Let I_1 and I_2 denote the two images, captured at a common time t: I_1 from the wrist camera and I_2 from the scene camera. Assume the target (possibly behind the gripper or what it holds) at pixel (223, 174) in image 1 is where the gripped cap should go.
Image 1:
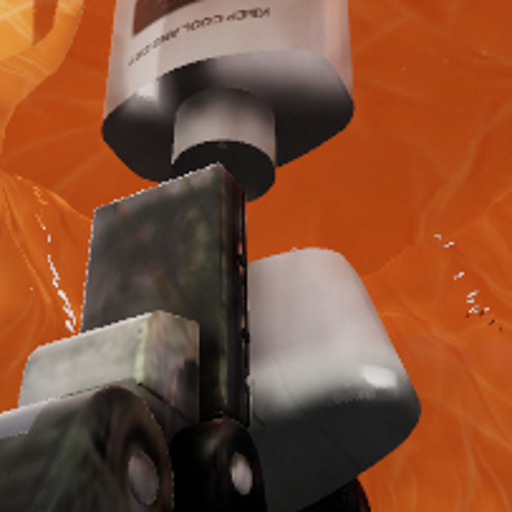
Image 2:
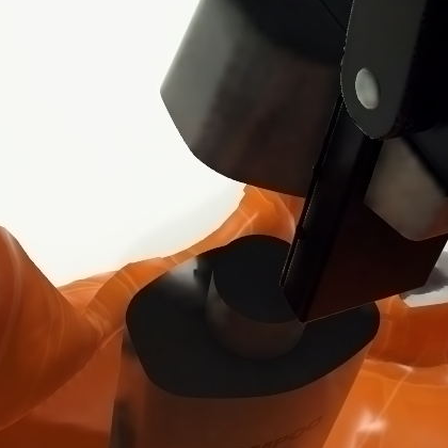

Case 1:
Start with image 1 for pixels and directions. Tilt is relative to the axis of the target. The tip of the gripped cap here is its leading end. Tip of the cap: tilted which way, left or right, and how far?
14° to the left
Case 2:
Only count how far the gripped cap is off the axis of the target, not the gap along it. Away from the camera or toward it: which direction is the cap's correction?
Away from the camera.
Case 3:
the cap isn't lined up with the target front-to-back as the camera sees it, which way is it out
forward, toward the camera
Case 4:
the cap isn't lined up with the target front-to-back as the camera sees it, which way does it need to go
back, away from the camera
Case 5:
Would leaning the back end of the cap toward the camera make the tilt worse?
Yes
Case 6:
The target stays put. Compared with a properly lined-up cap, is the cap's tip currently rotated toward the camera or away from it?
The tip is rotated 11° away from the camera.
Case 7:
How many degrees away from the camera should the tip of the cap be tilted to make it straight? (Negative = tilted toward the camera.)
-11°
